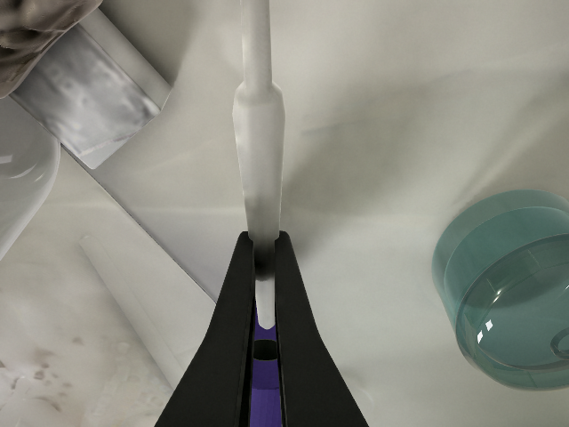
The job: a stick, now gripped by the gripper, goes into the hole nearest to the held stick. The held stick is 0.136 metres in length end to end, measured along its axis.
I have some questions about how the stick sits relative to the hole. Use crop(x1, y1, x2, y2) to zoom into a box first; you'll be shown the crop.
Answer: crop(170, 240, 350, 420)
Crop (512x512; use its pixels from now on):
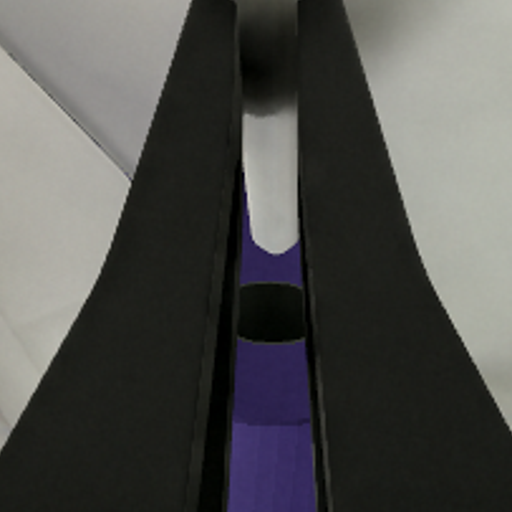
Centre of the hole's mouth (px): [270, 312]
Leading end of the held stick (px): [276, 244]
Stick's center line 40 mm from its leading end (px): [269, 53]
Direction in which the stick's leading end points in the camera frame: [-0.01, 0.62, 0.79]
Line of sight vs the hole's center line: 44 deg
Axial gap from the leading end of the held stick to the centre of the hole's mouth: 1.26 cm
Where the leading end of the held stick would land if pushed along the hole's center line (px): [270, 323]

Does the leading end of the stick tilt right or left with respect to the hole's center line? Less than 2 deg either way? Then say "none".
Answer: Right

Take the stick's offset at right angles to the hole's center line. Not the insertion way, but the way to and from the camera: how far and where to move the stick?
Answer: 1.8 mm farther from the camera

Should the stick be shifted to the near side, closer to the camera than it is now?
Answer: No

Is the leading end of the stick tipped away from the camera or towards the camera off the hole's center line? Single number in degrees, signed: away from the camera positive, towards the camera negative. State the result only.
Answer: 21

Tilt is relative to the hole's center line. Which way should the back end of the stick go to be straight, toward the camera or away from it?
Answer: Away from the camera, by 21°.
